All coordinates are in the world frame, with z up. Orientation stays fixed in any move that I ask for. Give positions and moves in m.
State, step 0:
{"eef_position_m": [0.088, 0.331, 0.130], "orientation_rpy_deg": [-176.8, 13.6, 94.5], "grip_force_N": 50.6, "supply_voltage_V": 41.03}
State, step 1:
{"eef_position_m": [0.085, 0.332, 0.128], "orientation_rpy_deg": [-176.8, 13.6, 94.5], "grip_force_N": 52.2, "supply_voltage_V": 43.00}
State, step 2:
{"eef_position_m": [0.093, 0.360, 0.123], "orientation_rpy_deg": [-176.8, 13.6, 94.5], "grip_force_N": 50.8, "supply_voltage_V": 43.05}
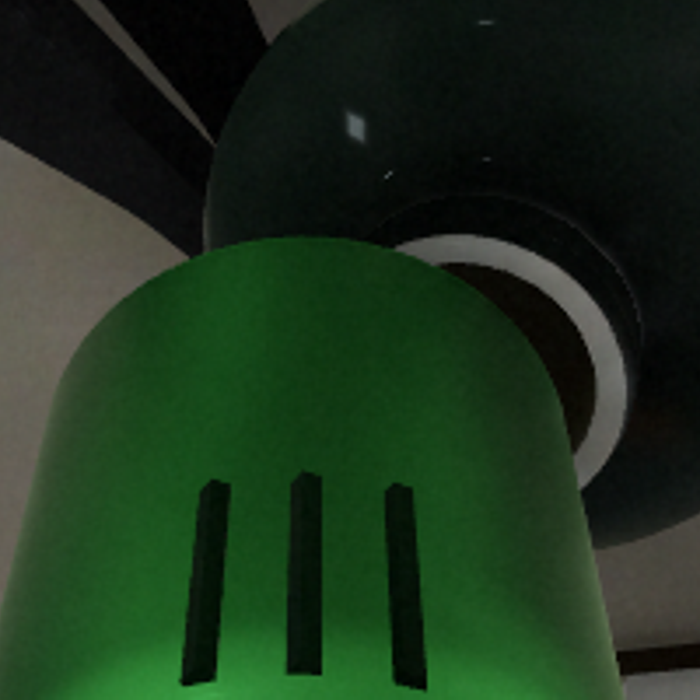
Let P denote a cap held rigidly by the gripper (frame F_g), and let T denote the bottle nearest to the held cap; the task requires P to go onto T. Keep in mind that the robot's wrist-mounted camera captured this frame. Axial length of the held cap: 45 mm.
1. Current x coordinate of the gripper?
0.093
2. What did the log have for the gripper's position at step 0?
[0.088, 0.331, 0.130]
